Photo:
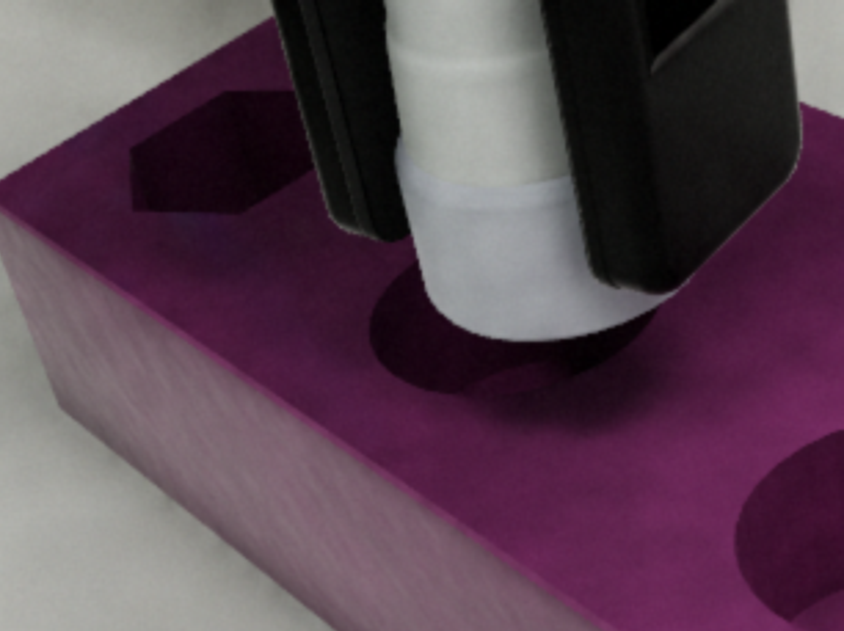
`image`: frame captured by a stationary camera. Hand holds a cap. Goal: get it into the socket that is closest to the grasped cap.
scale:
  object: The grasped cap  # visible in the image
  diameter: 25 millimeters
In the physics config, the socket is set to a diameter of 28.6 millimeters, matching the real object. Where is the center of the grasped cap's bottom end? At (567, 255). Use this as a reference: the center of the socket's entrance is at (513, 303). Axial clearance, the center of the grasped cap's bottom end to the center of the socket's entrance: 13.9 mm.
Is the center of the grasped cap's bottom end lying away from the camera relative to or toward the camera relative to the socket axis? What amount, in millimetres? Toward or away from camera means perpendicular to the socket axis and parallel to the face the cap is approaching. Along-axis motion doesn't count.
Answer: Toward, 14.4 mm
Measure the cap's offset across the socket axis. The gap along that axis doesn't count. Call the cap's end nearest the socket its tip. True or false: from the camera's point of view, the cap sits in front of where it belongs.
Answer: True
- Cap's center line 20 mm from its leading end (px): (528, 58)
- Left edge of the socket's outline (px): (369, 336)
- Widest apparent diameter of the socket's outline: 302 px
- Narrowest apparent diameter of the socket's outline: 168 px
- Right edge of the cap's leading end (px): (714, 219)
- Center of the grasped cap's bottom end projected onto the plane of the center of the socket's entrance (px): (590, 377)
